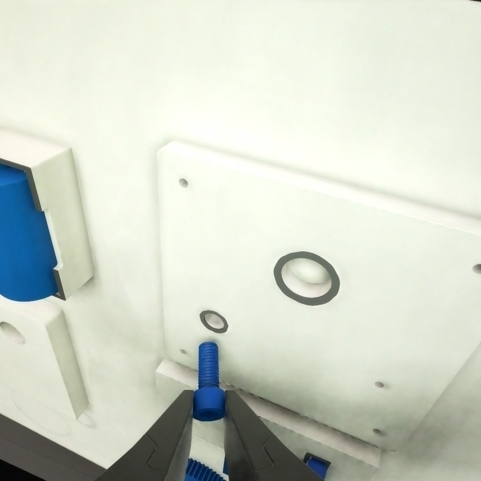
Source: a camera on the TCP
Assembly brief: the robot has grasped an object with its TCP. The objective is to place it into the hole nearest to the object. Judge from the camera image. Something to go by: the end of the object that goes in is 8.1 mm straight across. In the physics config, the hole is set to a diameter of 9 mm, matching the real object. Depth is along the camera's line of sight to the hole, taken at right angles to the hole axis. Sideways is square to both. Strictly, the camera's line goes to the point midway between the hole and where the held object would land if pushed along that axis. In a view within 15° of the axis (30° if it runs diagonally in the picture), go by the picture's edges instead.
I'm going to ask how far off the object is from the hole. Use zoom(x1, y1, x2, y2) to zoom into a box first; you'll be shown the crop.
zoom(110, 280, 260, 430)
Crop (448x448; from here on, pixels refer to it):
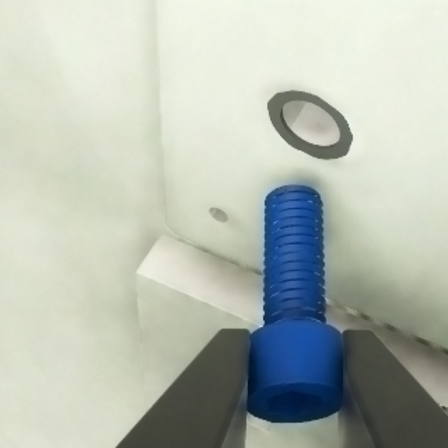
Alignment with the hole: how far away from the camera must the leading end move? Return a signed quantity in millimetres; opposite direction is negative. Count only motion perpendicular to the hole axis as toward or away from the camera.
-9.4
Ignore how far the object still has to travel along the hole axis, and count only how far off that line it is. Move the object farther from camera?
No
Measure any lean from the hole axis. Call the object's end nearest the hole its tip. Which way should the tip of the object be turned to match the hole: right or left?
Right
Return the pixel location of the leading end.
x=293, y=200
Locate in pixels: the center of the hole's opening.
x=309, y=125
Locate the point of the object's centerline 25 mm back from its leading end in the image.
x=295, y=379
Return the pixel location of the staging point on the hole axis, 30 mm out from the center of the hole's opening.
x=203, y=301
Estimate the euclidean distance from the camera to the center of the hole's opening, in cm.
16.2 cm
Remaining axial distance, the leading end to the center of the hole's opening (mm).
5.4 mm
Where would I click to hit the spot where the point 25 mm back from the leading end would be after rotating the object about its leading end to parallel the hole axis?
x=206, y=351
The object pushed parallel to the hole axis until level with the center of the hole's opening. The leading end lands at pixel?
x=309, y=172
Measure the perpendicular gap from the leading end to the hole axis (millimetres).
10.0 mm
